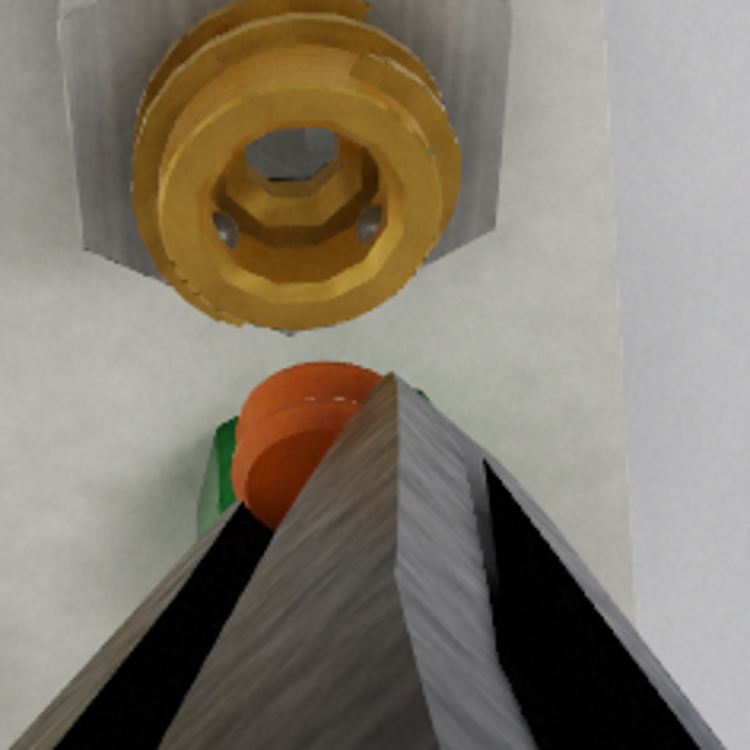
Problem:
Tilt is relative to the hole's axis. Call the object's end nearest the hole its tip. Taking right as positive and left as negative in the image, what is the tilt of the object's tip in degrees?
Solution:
7°
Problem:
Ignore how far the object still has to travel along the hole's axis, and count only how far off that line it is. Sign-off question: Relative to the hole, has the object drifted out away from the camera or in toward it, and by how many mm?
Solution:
Out away from the camera, 9 mm
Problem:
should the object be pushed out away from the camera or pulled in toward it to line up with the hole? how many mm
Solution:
pulled in toward the camera, 9 mm
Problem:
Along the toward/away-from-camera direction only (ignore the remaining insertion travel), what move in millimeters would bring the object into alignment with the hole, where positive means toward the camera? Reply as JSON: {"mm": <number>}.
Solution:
{"mm": 9}
